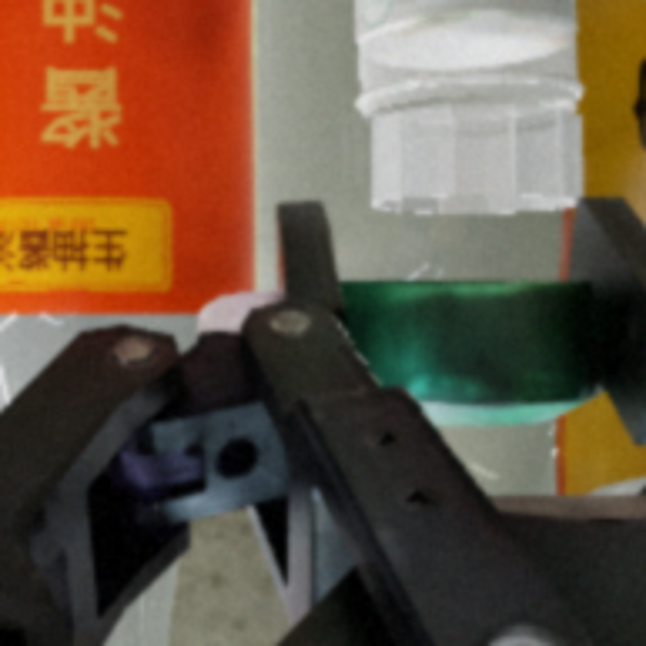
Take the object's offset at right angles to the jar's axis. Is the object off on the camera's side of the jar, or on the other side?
the camera's side
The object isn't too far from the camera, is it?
No, it isn't.
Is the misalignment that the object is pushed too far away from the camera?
No
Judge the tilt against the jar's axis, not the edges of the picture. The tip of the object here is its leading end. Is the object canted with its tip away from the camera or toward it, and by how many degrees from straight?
Tip toward the camera, 2°
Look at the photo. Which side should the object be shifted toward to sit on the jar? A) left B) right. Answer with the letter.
B
